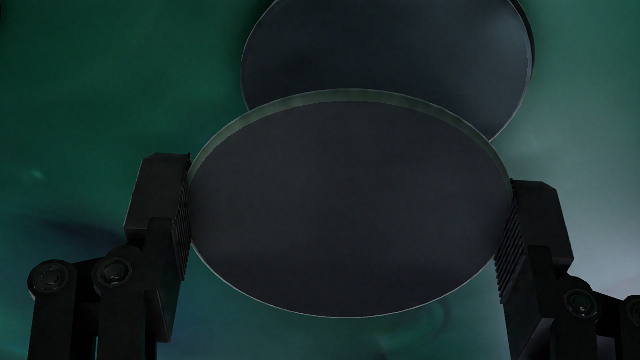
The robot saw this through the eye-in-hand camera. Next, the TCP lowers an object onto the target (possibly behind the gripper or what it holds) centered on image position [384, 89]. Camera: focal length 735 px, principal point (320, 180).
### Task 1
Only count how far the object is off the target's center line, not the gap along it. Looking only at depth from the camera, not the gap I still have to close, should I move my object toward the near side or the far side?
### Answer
Toward the near side.

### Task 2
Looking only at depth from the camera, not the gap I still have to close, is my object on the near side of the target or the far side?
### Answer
It's on the far side.

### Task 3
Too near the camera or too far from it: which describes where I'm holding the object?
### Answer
Too far from it.

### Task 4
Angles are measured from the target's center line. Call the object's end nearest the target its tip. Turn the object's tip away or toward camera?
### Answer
toward

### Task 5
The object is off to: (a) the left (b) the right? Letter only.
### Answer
a

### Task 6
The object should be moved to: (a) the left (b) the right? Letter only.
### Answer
b
